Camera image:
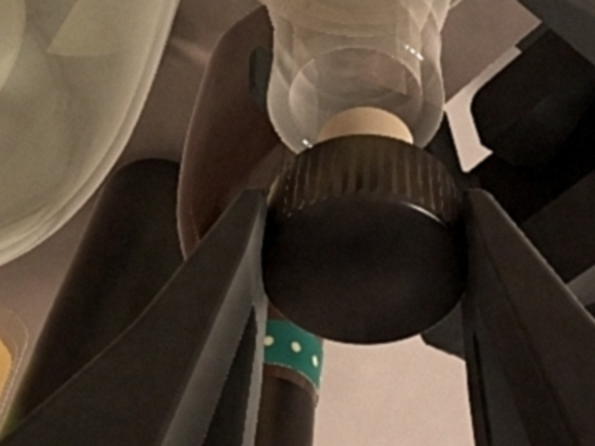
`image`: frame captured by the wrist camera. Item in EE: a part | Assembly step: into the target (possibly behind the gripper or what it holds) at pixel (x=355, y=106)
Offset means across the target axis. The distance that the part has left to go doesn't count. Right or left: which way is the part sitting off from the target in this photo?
right
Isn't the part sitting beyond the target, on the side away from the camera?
Yes
